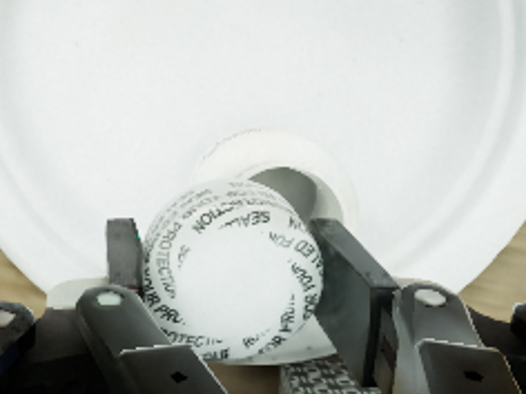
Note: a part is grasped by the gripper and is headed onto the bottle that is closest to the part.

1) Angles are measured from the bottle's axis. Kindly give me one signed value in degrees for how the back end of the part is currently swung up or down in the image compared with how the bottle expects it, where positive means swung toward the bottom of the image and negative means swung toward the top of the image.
+17.9°

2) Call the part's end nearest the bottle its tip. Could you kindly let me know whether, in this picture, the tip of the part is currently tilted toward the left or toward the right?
The tip is tilted toward the left.

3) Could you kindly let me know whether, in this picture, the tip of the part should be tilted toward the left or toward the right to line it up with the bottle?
The tip should be tilted toward the right.

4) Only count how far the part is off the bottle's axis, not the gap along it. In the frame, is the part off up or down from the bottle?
down

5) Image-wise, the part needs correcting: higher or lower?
Higher

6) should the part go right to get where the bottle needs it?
yes

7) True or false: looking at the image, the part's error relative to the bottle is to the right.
False
